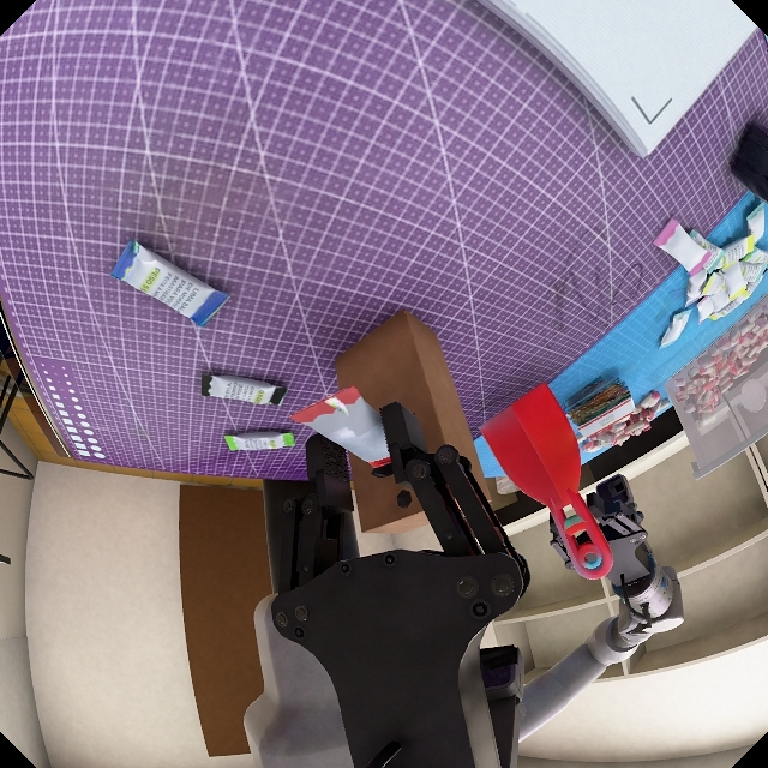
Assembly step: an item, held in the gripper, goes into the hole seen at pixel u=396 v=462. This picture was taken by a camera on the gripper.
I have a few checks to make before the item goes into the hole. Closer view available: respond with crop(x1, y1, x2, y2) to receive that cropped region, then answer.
crop(200, 270, 510, 580)
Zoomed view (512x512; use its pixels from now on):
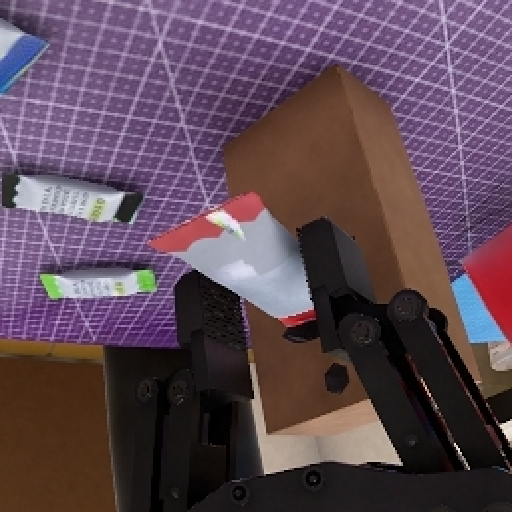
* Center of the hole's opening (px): (324, 318)
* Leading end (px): (329, 312)
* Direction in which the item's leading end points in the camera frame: [0.47, 0.47, 0.75]
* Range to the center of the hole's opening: 18.1 cm
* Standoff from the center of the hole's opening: 7.5 mm
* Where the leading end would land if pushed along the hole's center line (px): (344, 316)

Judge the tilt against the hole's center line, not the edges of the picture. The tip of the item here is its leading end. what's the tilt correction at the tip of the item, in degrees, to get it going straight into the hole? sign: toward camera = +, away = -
+8°

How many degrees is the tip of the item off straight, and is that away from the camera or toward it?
8°, away from the camera

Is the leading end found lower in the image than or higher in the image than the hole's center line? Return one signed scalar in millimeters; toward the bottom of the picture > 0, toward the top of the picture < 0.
-2.2

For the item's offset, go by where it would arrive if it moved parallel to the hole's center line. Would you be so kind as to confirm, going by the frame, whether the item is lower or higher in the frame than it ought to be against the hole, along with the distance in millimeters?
Higher, 2.2 mm

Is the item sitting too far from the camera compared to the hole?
No

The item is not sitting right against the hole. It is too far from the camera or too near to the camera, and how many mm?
Too near to the camera, by 7.3 mm.
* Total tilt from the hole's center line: 13 degrees
